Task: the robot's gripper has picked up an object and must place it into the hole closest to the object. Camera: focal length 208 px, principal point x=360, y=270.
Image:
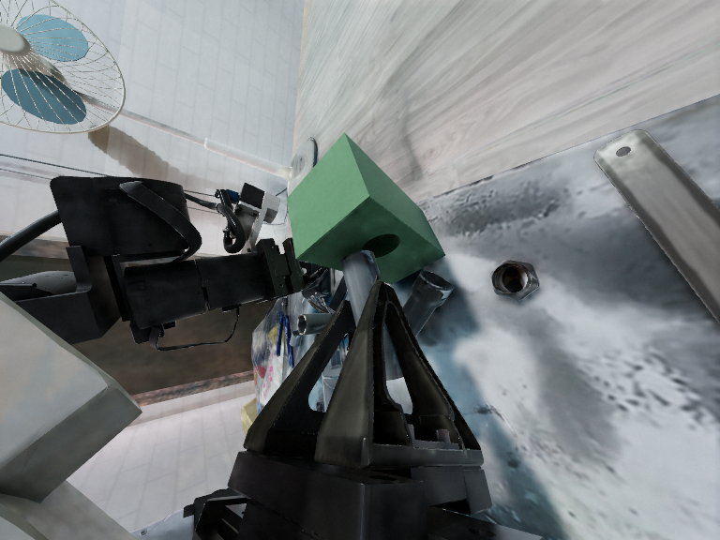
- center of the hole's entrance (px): x=380, y=247
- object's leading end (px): x=356, y=257
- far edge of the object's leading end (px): x=359, y=262
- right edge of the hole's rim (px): x=400, y=240
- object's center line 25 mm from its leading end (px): x=367, y=294
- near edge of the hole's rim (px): x=378, y=235
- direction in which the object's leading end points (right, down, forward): [-0.25, -0.91, 0.33]
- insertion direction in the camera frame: [-0.26, -0.86, 0.44]
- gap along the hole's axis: 2.7 mm
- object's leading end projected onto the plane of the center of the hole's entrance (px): x=355, y=253
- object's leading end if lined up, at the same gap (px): x=381, y=250
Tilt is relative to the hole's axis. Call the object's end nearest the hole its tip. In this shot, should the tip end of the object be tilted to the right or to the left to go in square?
It should be tilted to the left.
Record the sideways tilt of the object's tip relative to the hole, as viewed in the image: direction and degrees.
Right, 2°
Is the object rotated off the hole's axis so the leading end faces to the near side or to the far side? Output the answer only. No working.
near side
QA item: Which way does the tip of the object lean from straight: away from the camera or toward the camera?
The tip leans 7° toward the camera.
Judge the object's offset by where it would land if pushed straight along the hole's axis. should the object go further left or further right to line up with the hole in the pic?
further right
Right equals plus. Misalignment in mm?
-16.5 mm
